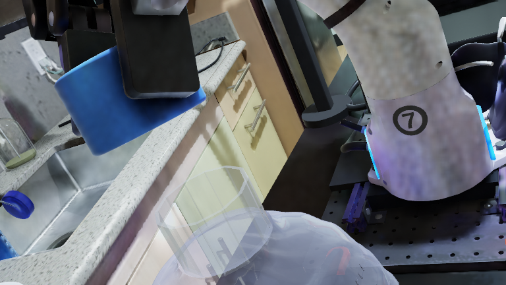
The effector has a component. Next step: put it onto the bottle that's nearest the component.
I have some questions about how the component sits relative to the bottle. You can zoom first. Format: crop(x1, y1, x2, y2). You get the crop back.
crop(20, 0, 300, 280)
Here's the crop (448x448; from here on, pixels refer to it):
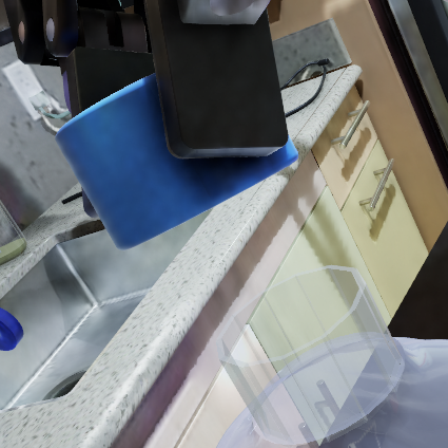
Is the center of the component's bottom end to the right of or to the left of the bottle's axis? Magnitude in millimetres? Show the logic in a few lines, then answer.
Bottom at (212, 205), bottle at (289, 312)
Gap along the axis ≈ 28.8 mm
Pushed straight on, it lands at (272, 315)
Its miss has a component of 16.2 px to the left
Scale that way ≈ 4.58 px/mm
Offset = 16.2 / 4.58 = 3.5 mm
Final answer: 3.5 mm left
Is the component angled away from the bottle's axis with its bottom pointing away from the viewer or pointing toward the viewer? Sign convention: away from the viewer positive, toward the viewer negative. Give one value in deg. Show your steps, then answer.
If it were straight, the component would be seen about 73° from end-on
It's seen about 88° from end-on
Its tail end leans 88 - 73 = 15° away from the viewer, so its bottom points toward the viewer
Final answer: -15
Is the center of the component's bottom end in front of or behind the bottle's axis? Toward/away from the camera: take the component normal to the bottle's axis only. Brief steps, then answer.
Bottom at (212, 205), bottle at (289, 312)
Gap along the axis ≈ 28.8 mm
Pushed straight on, it lands at (272, 315)
Its miss has a component of 6.2 px away from the viewer
Scale that way ≈ 1.95 px/mm
Offset = 6.2 / 1.95 = 3.2 mm
Final answer: behind
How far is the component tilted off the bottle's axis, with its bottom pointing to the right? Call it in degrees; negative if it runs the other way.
0
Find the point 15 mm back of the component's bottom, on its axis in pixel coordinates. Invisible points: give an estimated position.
(177, 140)
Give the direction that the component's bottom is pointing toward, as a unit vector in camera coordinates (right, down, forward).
[0.46, 0.88, 0.15]
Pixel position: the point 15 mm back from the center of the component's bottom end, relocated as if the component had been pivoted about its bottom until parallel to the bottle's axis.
(177, 142)
